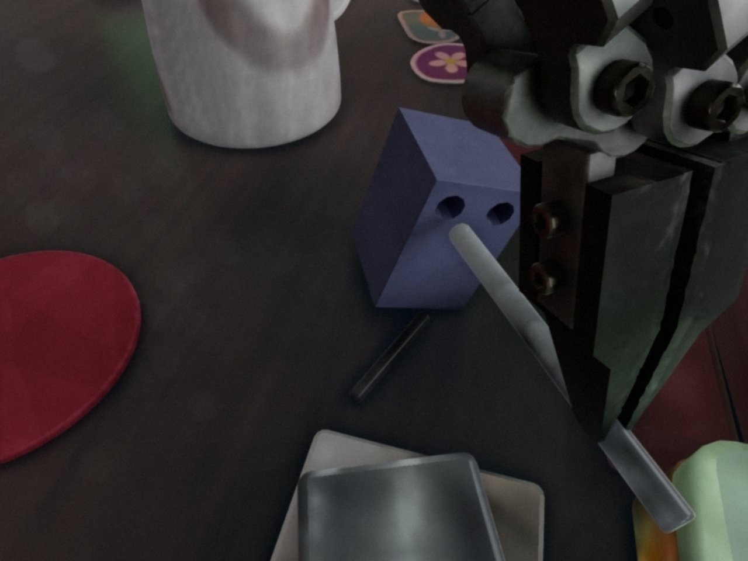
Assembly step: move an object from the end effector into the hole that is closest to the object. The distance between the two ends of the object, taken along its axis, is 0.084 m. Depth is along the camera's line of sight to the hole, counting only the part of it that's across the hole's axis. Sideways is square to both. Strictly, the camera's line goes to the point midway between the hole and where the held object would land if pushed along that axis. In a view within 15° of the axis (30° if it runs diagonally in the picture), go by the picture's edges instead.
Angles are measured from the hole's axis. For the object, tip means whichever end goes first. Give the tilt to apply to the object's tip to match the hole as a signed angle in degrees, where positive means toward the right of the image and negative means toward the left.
+8°
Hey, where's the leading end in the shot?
[457, 230]
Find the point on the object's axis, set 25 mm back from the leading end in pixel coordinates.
[504, 292]
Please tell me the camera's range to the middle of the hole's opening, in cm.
14.7 cm
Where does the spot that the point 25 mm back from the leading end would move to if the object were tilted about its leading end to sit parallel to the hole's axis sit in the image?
[491, 296]
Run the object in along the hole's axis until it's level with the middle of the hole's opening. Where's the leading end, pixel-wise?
[448, 212]
